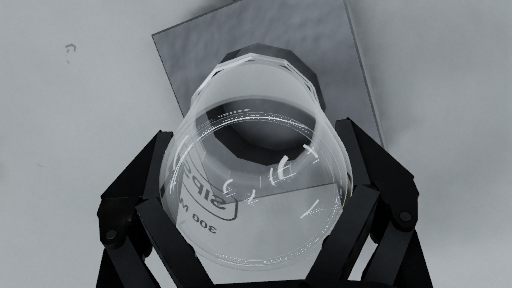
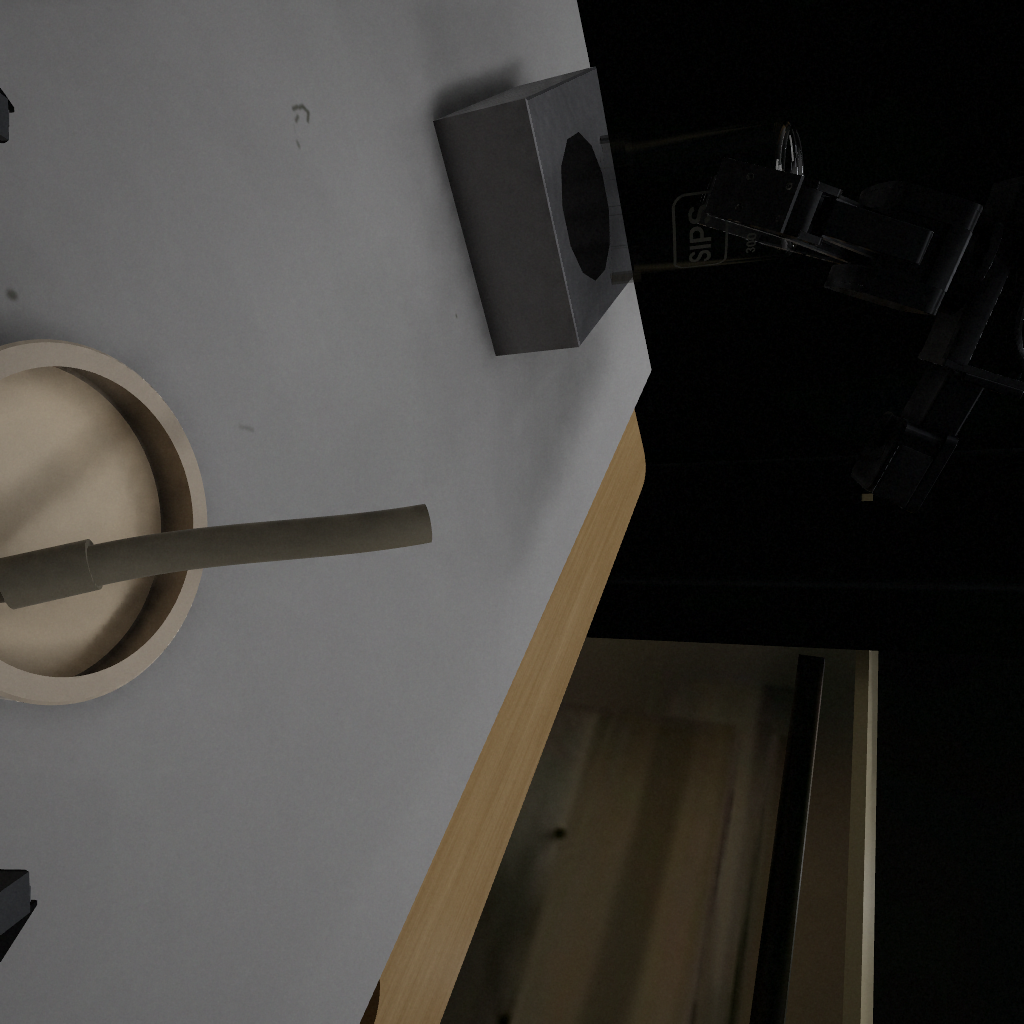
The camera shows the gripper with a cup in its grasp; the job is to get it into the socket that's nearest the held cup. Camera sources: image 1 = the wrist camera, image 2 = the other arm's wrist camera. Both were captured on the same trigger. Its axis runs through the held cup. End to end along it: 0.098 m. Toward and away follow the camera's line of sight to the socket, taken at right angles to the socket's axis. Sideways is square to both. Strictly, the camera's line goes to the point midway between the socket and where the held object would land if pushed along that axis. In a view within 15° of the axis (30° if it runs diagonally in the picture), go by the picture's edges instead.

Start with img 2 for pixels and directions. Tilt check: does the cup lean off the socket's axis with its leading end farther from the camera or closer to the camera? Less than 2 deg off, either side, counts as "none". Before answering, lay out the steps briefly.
If it were straight, the cup would be seen about 73° from end-on
It's seen about 88° from end-on
Its rear end leans 88 - 73 = 15° farther from the camera, so its leading end points closer to the camera
Answer: Closer
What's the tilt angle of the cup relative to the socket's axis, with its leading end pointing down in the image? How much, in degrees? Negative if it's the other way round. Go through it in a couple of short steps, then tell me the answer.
Leading end at (606, 212)
50 mm back along its center line: (700, 199)
If it were straight, that would be at (697, 195)
The difference has a component of 4.8 px down in the image
At about 2.01 px/mm, that's 4.8 / 2.01 = 2.4 mm
Its rear end leans asin(2.4 / 50) = 3° that way, so its leading end points up in the image
Answer: -3
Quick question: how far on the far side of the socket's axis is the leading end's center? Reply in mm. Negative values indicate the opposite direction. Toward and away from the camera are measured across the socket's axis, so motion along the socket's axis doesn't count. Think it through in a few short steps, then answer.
Img 2: leading end at (606, 212), socket at (587, 208)
Img 1: leading end at (255, 118), socket at (262, 107)
Let g be the gap along the axis, d the offset away from img 2's camera, and s the offset downward in img 2
s ≈ 3.8 mm
In img 2 it looks 9.7 mm out along the axis: 0.95 g + 0.32 d = 9.7
In img 1 it looks 7.2 mm out along the axis: 0.35 g - 0.75 d + 0.56 s = 7.2
Solving: g = 10.8 mm, d = -1.7 mm
Answer: -1.7
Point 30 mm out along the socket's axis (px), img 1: (247, 120)
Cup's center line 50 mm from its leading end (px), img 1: (255, 148)
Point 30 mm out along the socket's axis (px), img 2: (640, 198)
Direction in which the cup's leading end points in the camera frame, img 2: [-0.98, 0.07, 0.16]
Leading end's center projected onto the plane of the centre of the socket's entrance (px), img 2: (587, 215)
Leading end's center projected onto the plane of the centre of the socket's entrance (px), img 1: (260, 113)
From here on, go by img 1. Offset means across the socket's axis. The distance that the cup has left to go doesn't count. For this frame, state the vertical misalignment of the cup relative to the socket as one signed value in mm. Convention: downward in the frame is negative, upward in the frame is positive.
-4.0 mm
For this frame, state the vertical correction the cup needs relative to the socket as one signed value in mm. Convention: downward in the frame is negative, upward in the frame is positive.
+4.0 mm
